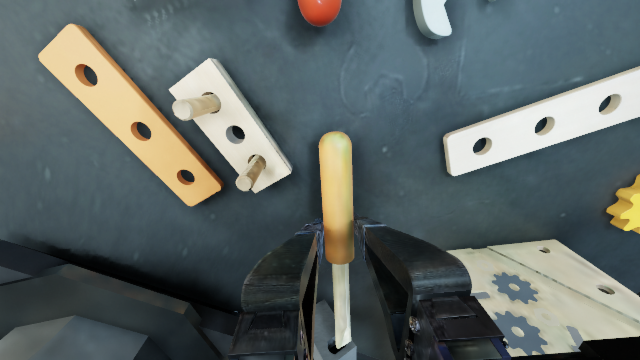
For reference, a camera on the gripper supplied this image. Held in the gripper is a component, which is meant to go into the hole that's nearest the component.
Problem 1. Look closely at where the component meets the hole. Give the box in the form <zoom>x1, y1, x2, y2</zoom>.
<zoom>290, 260, 390, 360</zoom>
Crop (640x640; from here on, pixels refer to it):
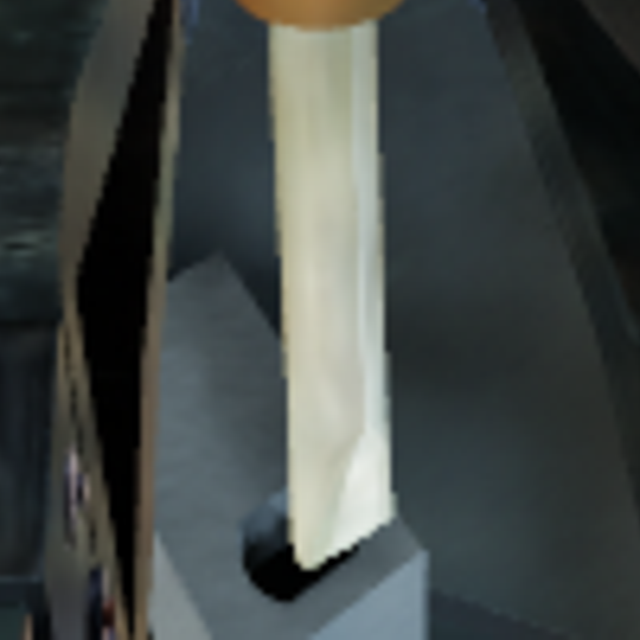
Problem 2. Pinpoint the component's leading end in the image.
[343, 536]
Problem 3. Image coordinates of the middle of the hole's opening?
[298, 535]
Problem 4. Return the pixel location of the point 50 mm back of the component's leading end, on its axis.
[328, 183]
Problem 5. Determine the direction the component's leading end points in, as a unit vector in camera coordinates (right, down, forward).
[0.06, 0.97, 0.24]
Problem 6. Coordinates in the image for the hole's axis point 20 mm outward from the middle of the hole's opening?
[292, 439]
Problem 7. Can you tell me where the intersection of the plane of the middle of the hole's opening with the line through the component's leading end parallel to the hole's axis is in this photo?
[344, 574]
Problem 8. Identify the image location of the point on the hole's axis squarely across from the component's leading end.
[295, 498]
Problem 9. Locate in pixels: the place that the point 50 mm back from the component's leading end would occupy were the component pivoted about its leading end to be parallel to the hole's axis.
[332, 261]
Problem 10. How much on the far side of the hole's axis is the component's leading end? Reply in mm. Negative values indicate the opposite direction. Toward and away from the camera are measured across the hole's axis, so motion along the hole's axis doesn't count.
-4.2
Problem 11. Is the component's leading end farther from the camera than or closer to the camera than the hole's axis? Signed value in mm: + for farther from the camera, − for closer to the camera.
-4.2
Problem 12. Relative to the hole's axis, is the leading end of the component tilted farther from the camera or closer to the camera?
closer
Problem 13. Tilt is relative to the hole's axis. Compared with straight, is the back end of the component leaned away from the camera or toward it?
Away from the camera
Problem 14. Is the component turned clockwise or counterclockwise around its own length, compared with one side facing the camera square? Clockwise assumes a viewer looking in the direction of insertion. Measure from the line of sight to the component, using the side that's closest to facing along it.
counterclockwise
